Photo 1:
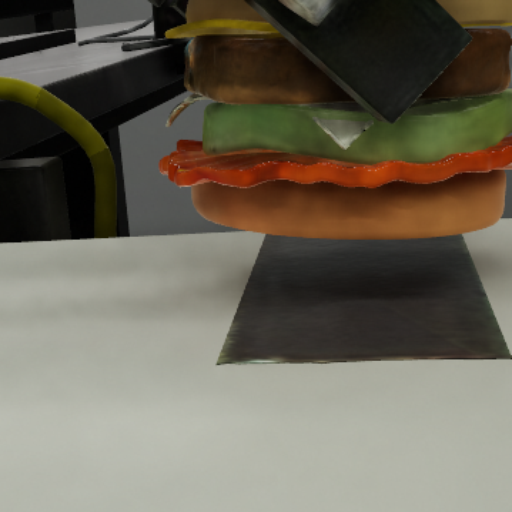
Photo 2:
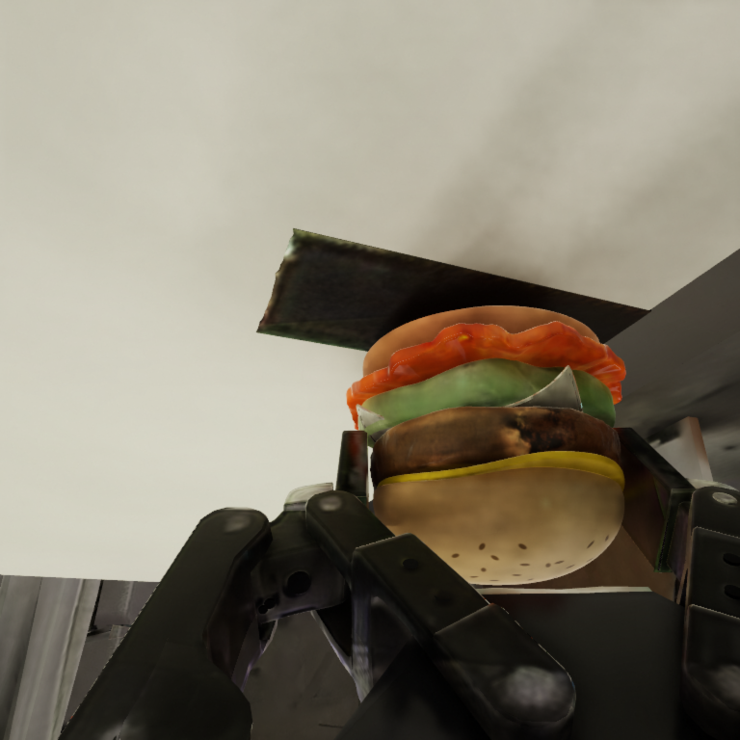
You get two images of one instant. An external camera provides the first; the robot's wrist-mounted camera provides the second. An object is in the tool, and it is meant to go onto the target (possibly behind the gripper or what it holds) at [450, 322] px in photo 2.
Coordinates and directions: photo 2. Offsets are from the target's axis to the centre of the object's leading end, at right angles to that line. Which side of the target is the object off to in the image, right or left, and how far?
Right, 6.1 mm
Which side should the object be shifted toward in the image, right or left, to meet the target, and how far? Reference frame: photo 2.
Left, 6.1 mm
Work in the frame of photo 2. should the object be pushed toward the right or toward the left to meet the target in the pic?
toward the left
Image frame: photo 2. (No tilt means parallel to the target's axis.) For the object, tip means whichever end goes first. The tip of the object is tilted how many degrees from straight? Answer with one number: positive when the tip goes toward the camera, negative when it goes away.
+5°
